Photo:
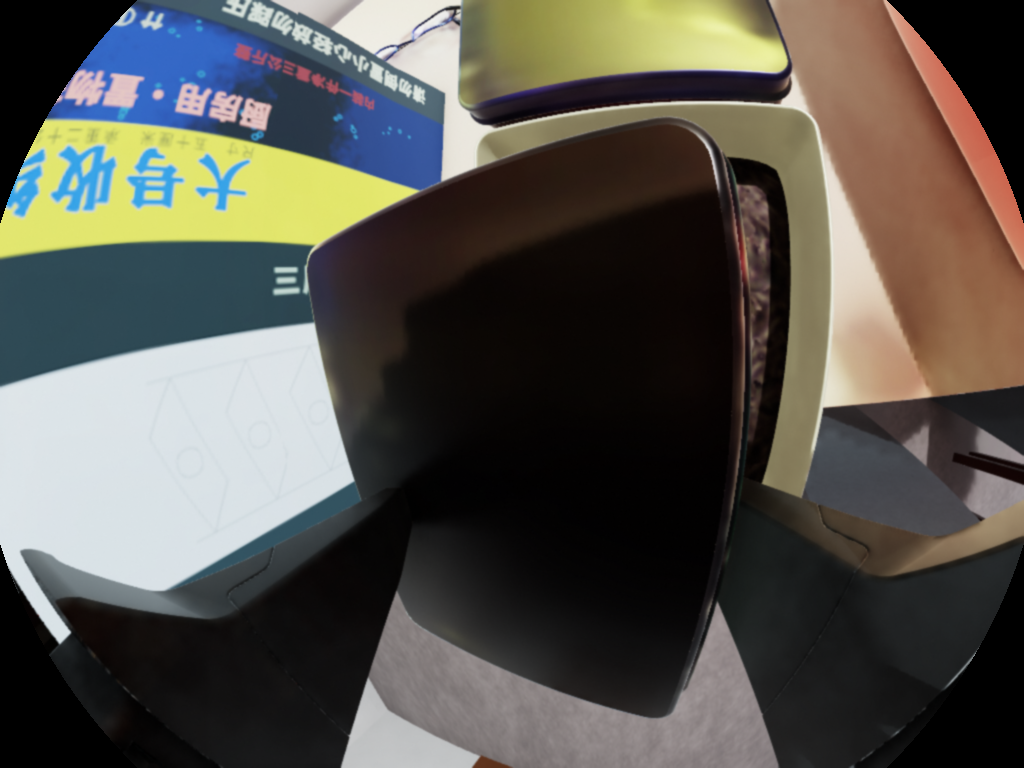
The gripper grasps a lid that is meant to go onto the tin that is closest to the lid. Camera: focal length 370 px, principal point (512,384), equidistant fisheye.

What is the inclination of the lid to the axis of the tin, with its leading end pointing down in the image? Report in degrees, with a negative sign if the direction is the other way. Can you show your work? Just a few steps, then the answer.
Leading end at (507,491)
10 mm back along its center line: (480,515)
If it were straight, that would be at (483,513)
The difference has a component of 3.3 px down in the image
At about 4.09 px/mm, that's 3.3 / 4.09 = 0.8 mm
Its rear end leans asin(0.8 / 10) = 5° that way, so its leading end points up in the image
So: -5
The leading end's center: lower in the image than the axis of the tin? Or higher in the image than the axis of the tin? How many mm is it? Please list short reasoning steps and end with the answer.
Leading end at (507,491), tin at (643,353)
Gap along the axis ≈ 22.6 mm
Pushed straight on, it lands at (547,453)
Its miss has a component of 113.4 px down in the image
Scale that way ≈ 3.89 px/mm
Offset = 113.4 / 3.89 = 29.2 mm
So: Lower, 29.2 mm
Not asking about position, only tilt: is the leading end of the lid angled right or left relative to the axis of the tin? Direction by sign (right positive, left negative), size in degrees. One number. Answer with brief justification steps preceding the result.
Leading end at (507,491)
10 mm back along its center line: (480,515)
If it were straight, that would be at (483,513)
The difference has a component of 3.3 px left
At about 4.47 px/mm, that's 3.3 / 4.47 = 0.7 mm
Its rear end leans asin(0.7 / 10) = 4° that way, so its leading end points right
So: +4
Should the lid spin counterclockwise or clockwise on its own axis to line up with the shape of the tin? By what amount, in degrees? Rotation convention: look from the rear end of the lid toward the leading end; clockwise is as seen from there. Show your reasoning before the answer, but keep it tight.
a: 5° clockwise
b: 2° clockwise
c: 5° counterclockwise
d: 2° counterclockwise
Across its leading end, its midline runs from (461,187) to (536,653)
Matched to the tin, that would run from (486,180) to (520,647)
So it's rolled about 5° counterclockwise
So: a
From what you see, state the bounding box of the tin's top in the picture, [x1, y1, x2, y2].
[472, 106, 815, 588]
